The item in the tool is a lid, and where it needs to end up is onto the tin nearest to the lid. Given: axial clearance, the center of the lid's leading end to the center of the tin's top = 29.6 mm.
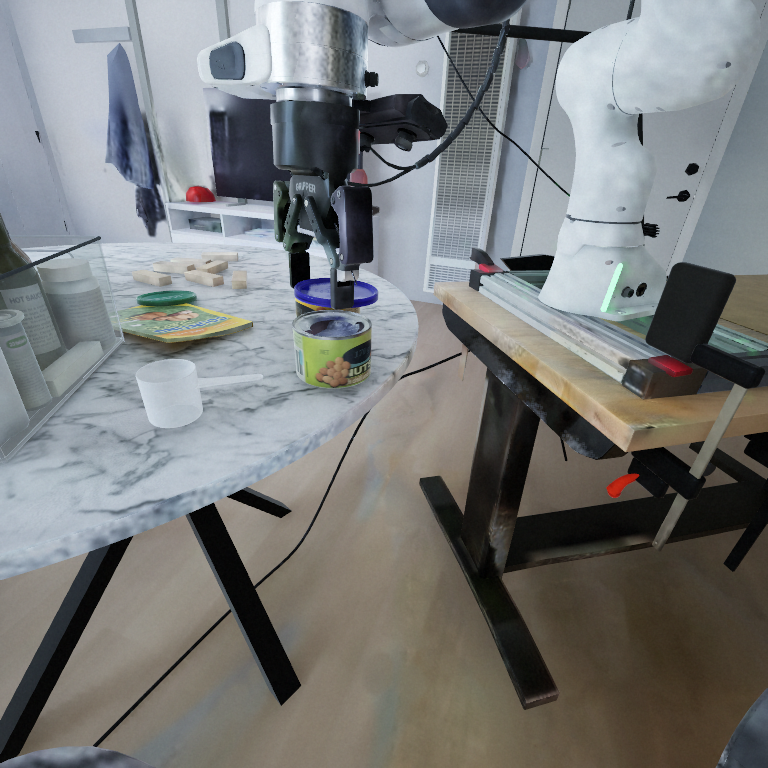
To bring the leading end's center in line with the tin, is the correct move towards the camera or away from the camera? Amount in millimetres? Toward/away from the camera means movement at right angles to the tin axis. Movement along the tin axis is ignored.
Hard to tell from this view: somewhere between 11.0 mm towards and 2.0 mm away. I'd look again from closer, or from another side.
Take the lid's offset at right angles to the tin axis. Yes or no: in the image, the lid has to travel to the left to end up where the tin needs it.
Yes
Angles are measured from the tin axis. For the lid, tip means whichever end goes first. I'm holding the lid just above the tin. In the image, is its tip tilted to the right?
No
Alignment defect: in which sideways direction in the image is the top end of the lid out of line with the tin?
Right
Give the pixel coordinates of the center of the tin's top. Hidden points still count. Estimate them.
(332, 322)
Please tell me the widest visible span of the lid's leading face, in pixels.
84 px
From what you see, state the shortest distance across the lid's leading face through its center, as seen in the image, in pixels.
24 px
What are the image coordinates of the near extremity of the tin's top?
(332, 337)
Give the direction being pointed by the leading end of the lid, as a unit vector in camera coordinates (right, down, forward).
[-0.08, 0.88, 0.47]
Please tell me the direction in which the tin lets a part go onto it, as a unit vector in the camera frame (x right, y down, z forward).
[-0.04, 0.88, 0.48]
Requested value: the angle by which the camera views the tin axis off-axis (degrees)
69.8 degrees
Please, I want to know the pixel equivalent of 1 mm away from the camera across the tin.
0.3
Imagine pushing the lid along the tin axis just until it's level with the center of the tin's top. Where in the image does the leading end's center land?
(337, 322)
